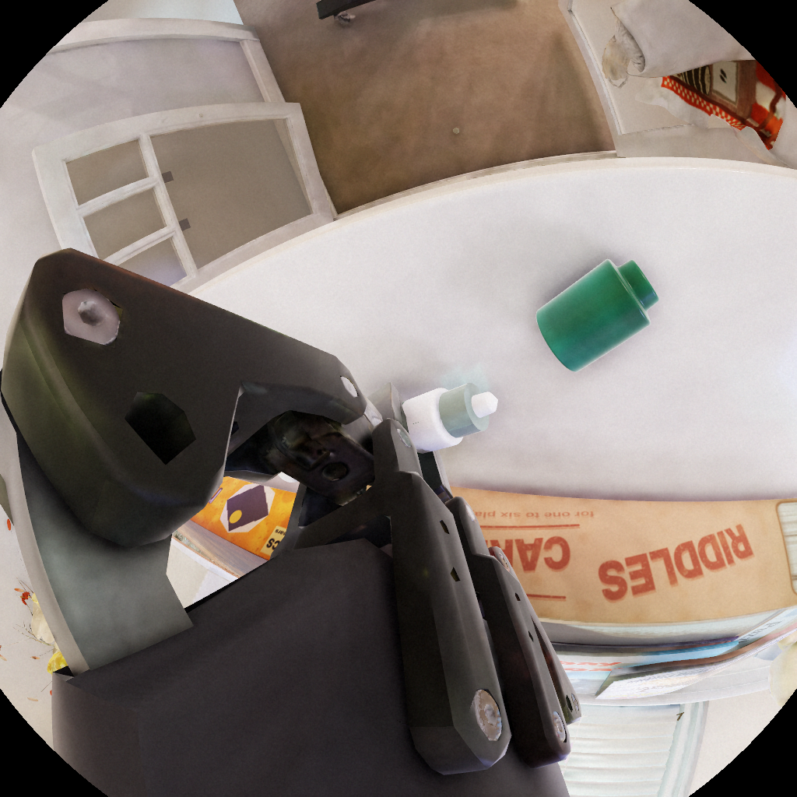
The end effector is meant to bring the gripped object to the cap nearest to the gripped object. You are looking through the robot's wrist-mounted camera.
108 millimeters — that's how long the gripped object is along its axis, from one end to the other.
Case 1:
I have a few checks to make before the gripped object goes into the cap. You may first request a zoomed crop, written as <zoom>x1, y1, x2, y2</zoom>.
<zoom>340, 240, 630, 530</zoom>
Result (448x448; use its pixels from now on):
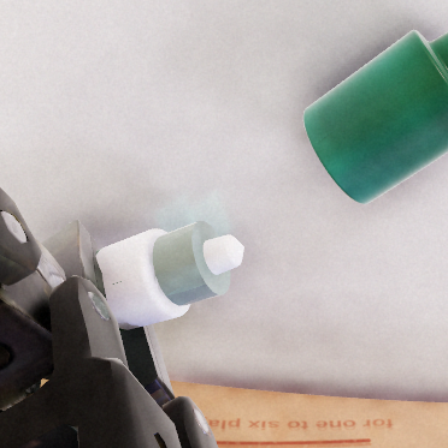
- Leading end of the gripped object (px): (244, 246)
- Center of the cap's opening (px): (337, 155)
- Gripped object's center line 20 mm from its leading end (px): (154, 276)
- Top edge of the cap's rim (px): (308, 112)
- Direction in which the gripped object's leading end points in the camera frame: [0.74, -0.29, -0.60]
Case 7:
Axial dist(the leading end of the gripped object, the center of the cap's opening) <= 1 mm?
No
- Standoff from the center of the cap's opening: 22.9 mm
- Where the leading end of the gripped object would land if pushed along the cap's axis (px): (347, 183)
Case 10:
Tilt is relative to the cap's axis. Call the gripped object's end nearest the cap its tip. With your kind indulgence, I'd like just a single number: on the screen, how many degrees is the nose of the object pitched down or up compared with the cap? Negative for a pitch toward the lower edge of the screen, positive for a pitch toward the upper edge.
-11.8°
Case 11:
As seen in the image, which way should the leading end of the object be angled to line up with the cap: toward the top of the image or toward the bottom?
top
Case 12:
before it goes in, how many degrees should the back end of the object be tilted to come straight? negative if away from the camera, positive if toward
-9.4°
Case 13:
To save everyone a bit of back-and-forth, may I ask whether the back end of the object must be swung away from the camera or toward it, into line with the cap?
Away
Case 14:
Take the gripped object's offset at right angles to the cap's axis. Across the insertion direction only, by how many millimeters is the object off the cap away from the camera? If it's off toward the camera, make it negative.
-3.4 mm
